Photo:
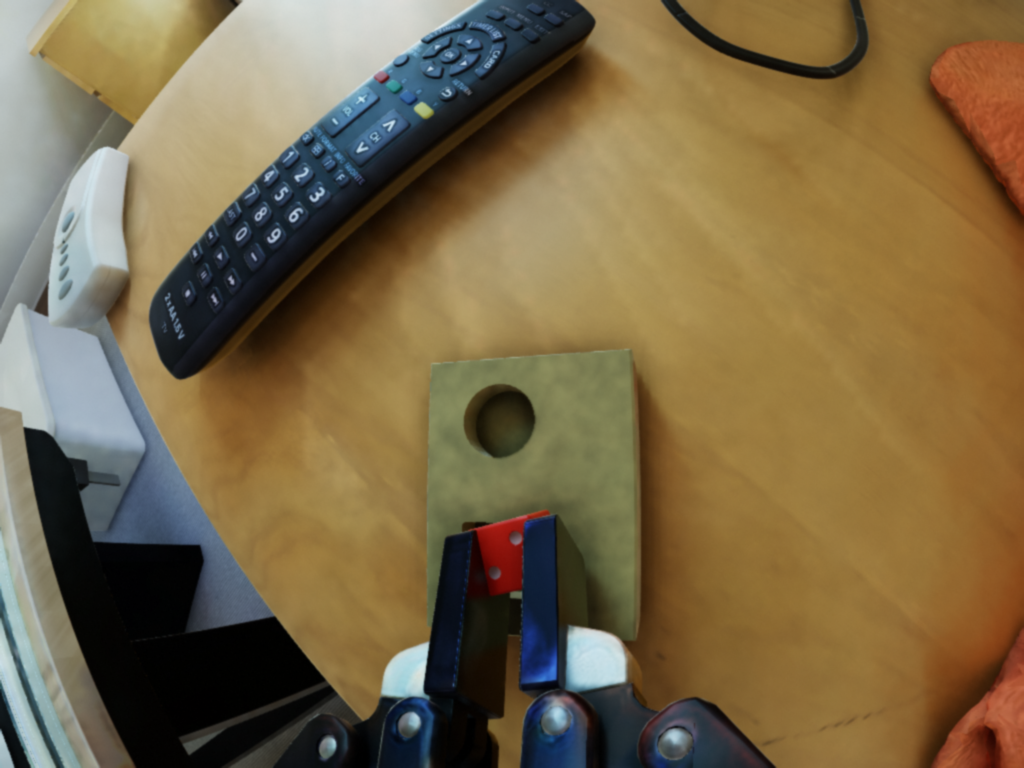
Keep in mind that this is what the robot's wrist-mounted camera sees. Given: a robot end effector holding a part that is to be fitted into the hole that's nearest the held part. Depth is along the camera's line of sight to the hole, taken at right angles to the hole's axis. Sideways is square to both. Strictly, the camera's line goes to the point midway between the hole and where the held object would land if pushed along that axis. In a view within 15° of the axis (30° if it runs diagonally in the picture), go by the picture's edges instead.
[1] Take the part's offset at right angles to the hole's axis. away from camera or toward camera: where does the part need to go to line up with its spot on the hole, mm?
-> away from camera, 9 mm

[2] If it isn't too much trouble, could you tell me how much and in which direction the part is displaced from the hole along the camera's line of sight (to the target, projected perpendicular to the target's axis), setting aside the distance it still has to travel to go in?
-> 9 mm toward the camera

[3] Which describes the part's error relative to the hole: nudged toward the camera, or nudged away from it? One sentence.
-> It's nudged toward the camera.

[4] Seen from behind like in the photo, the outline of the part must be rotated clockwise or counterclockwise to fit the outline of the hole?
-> clockwise

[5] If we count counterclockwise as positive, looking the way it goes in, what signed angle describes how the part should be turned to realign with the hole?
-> -15.3°

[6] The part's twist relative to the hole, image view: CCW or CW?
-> CCW

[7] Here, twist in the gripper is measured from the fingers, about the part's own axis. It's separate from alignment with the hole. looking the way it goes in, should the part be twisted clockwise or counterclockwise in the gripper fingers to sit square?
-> clockwise

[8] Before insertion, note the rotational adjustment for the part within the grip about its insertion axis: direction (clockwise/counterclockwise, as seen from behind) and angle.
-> Clockwise, 3.5°

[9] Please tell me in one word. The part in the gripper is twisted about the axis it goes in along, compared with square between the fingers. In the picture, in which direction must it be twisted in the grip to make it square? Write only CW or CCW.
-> CW

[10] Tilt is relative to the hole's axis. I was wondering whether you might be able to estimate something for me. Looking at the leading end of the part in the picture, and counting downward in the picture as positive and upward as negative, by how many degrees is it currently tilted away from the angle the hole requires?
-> -1.6°

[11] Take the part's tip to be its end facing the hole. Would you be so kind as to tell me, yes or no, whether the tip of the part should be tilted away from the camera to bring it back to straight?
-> Yes
